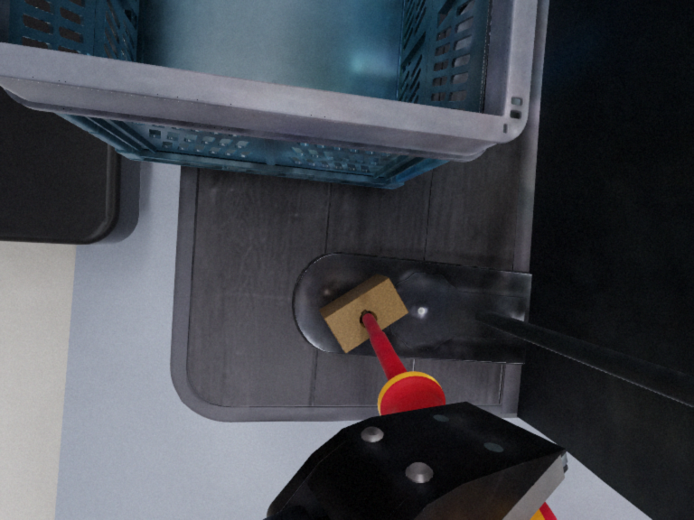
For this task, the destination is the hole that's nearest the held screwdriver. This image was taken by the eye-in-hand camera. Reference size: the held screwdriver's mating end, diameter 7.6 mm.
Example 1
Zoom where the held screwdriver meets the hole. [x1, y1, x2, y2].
[300, 260, 400, 360]
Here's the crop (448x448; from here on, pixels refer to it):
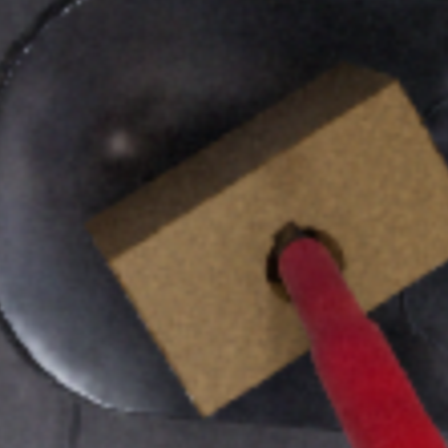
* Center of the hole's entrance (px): [305, 267]
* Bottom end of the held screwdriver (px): [285, 227]
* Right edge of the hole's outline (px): [345, 265]
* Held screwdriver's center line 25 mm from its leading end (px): [315, 287]
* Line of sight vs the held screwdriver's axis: 21°
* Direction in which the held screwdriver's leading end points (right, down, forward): [-0.12, -0.19, 0.97]
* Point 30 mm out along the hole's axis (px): [359, 312]
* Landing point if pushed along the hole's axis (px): [276, 220]
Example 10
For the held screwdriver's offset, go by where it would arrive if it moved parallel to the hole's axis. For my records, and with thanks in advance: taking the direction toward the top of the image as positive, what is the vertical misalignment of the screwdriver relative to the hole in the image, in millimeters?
+7.5 mm
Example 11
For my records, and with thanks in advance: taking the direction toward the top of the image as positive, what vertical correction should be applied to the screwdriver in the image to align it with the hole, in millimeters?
-7.5 mm
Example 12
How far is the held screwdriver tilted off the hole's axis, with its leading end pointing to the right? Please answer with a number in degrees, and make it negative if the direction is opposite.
4
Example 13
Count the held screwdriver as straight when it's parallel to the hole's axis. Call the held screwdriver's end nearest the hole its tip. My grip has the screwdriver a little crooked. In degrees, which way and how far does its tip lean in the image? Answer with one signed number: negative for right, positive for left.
-4°
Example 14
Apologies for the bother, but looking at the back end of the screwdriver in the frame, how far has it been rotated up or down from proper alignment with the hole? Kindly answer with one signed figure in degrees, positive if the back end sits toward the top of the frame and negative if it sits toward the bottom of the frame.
-8°
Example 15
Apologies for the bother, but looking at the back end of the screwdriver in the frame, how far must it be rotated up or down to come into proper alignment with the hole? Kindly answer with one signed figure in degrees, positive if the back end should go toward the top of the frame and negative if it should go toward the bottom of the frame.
+8°
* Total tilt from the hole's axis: 9°
